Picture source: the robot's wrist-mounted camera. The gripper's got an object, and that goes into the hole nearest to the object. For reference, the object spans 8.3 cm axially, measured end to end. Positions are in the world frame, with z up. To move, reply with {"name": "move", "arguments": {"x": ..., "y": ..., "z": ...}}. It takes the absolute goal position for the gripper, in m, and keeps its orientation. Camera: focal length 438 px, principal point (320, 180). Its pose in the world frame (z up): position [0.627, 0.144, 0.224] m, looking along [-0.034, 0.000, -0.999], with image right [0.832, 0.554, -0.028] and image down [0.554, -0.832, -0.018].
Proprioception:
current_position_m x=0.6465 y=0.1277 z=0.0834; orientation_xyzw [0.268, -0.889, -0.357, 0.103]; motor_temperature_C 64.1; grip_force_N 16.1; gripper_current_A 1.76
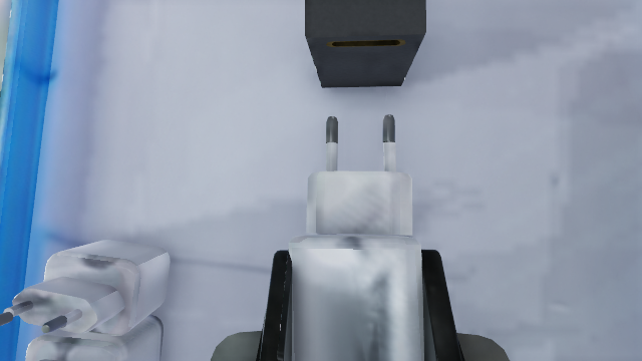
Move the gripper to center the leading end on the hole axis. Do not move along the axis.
{"name": "move", "arguments": {"x": 0.6488, "y": 0.1293, "z": 0.0736}}
